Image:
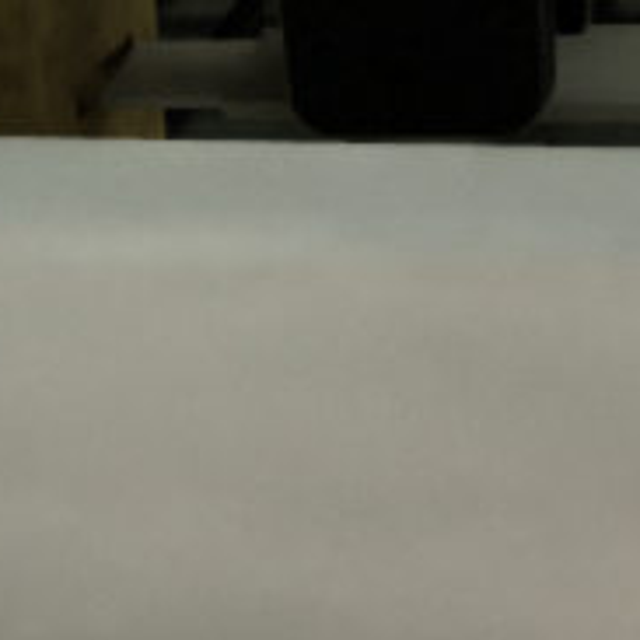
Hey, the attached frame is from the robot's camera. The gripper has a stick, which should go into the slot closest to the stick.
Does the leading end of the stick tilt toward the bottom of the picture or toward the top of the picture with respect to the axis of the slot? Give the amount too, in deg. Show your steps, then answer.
Leading end at (118, 74)
30 mm back along its center line: (436, 73)
If it were straight, that would be at (436, 74)
The difference has a component of 0.6 px toward the top of the picture
At about 11.39 px/mm, that's 0.6 / 11.39 = 0.1 mm
Its tail end leans asin(0.1 / 30) = 0° that way
=> 0°

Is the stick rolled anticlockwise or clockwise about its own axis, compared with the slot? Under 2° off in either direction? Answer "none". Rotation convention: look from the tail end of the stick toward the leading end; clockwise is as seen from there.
anticlockwise
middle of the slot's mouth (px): (106, 75)
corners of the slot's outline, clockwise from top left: (74, 87), (133, 31), (136, 64), (77, 122)
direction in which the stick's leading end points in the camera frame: [-0.89, -0.08, 0.45]
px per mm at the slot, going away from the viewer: 3.7
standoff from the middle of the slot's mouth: 2.3 mm
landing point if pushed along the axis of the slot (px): (95, 74)
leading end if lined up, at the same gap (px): (129, 75)
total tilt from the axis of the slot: 0°
